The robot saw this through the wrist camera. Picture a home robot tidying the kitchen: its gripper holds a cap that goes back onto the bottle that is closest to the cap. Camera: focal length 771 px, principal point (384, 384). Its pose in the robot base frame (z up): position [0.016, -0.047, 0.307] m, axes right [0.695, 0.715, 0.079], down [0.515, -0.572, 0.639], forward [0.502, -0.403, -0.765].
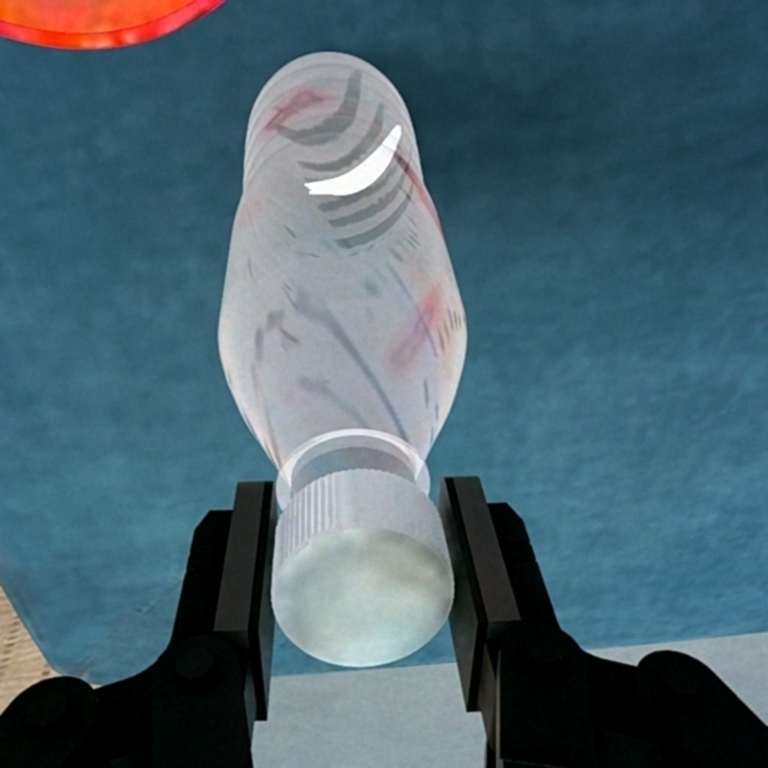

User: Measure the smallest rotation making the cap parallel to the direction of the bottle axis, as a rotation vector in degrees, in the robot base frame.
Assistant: [10, 10, 0]
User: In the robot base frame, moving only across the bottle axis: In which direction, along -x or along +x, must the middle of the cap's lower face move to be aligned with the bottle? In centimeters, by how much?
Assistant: 0.03 cm -x
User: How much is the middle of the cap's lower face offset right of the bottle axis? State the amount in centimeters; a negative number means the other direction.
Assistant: 0.05
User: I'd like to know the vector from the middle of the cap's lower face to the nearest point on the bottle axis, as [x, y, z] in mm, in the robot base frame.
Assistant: [-0.3, -0.4, 0.0]
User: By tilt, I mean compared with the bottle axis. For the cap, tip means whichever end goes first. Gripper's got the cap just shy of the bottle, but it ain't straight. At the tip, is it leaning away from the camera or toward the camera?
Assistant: Away
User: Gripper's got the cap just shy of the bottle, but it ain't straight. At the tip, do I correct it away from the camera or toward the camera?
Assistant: Toward
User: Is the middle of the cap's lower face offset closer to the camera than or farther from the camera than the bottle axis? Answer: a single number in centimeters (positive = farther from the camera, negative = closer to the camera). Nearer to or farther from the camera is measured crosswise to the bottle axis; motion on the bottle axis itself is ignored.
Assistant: -0.01
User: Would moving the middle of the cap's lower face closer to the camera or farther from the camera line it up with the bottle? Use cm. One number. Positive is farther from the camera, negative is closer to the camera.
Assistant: 0.01
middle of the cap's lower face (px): (359, 539)
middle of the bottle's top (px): (353, 491)
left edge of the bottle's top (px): (275, 497)
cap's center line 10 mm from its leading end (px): (361, 572)
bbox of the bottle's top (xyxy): [276, 436, 430, 541]
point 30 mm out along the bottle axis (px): (362, 617)
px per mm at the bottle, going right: 4.8
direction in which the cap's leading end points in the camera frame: [-0.07, -0.43, 0.90]
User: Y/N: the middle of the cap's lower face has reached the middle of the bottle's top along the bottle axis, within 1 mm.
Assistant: no
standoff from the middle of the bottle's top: 1.26 cm
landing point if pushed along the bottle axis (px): (356, 491)
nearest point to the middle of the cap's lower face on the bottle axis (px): (356, 540)
